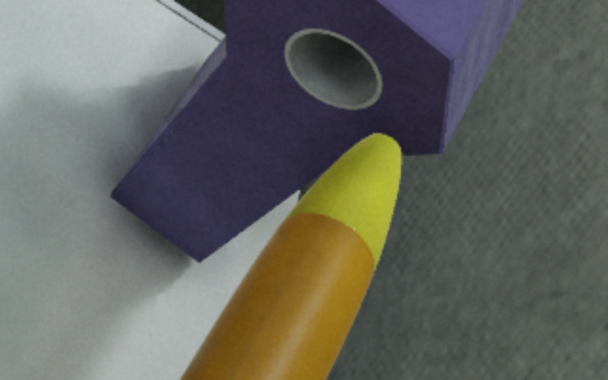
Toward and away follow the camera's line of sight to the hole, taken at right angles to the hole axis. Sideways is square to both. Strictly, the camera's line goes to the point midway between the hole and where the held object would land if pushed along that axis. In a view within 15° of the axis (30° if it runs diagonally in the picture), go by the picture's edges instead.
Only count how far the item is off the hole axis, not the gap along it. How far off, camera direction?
6 mm too close to the camera.
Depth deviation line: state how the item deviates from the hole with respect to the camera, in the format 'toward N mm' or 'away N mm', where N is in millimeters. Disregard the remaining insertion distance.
toward 6 mm
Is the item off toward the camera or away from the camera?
toward the camera
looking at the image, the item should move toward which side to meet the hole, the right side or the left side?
the left side
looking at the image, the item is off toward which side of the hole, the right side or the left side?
the right side
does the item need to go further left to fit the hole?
yes
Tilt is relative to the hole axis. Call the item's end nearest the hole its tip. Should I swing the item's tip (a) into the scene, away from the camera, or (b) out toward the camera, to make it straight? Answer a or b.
b
